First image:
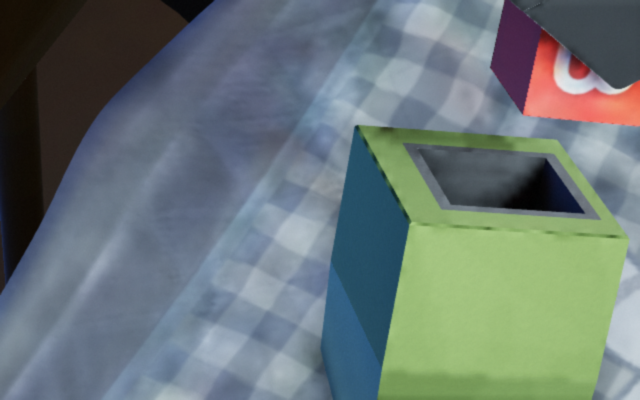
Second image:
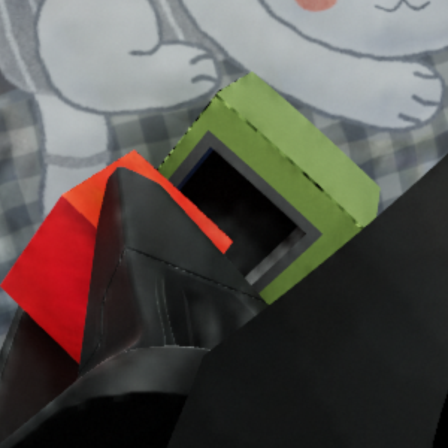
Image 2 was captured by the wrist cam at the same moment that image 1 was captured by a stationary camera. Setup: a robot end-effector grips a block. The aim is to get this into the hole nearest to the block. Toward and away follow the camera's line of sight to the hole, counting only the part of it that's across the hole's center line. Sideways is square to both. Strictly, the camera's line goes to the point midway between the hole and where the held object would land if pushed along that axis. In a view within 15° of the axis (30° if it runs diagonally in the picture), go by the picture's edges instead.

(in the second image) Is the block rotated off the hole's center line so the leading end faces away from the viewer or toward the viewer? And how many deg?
0.0°
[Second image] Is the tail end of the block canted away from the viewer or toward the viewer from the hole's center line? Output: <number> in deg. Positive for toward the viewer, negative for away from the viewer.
0.0
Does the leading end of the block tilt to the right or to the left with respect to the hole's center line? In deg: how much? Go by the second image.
right, 0.8°
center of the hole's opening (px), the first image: [499, 180]
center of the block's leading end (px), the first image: [566, 97]
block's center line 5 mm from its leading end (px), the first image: [571, 77]
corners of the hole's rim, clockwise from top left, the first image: [417, 148], [545, 157], [585, 213], [450, 204]
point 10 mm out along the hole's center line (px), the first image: [507, 141]
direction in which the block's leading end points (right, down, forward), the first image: [-0.17, 0.91, 0.38]
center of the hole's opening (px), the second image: [220, 231]
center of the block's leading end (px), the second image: [147, 236]
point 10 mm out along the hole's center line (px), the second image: [208, 247]
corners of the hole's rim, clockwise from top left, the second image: [210, 146], [306, 233], [227, 306], [142, 228]
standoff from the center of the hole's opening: 2.14 cm
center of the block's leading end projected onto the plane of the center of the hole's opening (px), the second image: [180, 203]
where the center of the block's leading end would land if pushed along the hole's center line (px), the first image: [548, 180]
